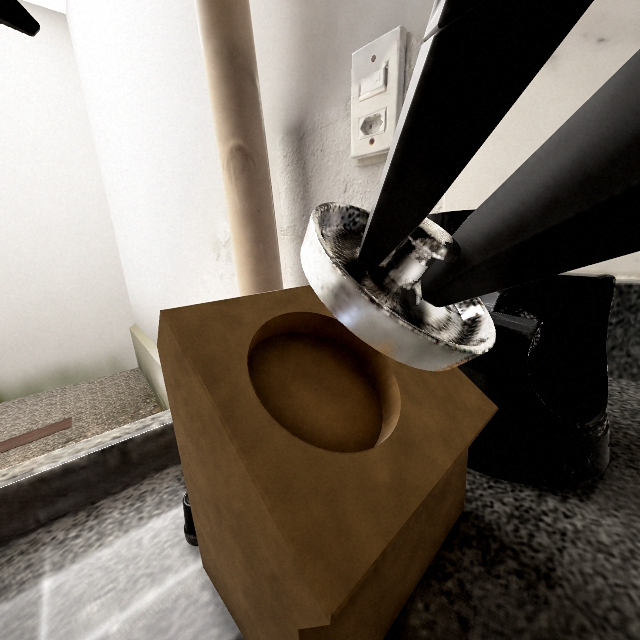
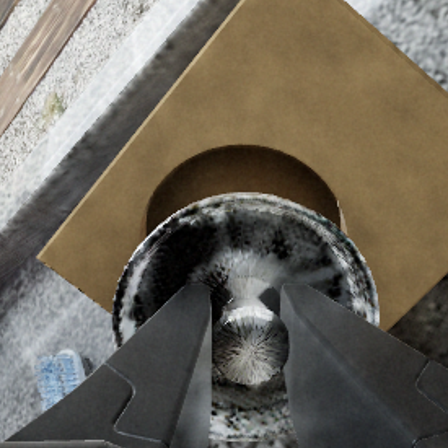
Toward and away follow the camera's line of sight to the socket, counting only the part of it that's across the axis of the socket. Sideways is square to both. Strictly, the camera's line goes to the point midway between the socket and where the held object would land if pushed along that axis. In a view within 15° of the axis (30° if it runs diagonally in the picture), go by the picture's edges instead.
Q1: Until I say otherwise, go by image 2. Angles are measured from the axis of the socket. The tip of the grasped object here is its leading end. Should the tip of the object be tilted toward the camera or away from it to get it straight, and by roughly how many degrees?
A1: Toward the camera, 2°

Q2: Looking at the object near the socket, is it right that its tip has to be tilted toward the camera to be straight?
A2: Yes

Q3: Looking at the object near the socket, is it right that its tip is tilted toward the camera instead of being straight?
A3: No

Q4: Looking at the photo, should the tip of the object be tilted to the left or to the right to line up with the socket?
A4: To the right.
